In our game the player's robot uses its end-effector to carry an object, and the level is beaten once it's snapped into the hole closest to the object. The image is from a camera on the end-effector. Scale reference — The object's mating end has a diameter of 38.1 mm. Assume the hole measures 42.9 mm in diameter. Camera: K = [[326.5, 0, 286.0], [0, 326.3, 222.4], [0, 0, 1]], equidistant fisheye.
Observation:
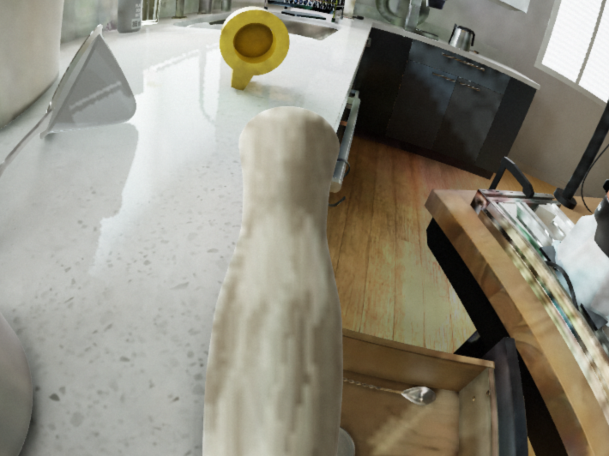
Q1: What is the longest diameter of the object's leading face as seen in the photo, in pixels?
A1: 89 px
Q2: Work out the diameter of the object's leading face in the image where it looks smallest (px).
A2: 57 px
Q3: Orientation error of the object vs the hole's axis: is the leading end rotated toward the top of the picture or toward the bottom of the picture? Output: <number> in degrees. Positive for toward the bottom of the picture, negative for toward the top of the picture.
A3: -22
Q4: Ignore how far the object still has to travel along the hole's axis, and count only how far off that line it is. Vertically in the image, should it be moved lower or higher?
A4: Lower
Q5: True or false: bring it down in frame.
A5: True
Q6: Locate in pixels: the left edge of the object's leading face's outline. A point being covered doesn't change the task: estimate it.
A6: (245, 132)
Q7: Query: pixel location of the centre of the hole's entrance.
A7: (254, 43)
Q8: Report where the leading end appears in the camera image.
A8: (289, 135)
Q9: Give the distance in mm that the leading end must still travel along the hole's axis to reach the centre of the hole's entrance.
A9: Hard to tell from nearly end-on: probably 198 to 233 mm. A look from the side would help.
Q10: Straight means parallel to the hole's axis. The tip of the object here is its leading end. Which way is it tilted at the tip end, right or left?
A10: right
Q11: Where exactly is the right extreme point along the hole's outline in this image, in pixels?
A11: (276, 42)
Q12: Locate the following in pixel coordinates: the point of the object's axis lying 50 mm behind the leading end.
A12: (281, 257)
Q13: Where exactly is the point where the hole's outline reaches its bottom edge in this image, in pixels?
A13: (255, 63)
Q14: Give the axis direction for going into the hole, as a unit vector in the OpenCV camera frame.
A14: [-0.16, -0.66, 0.73]
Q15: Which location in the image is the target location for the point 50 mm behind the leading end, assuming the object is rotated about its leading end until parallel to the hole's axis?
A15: (321, 219)
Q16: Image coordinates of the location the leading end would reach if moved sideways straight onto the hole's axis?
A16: (297, 143)
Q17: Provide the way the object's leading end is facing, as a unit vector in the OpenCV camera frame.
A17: [0.05, -0.90, 0.43]
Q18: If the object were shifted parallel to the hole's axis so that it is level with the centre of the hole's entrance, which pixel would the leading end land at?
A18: (251, 39)
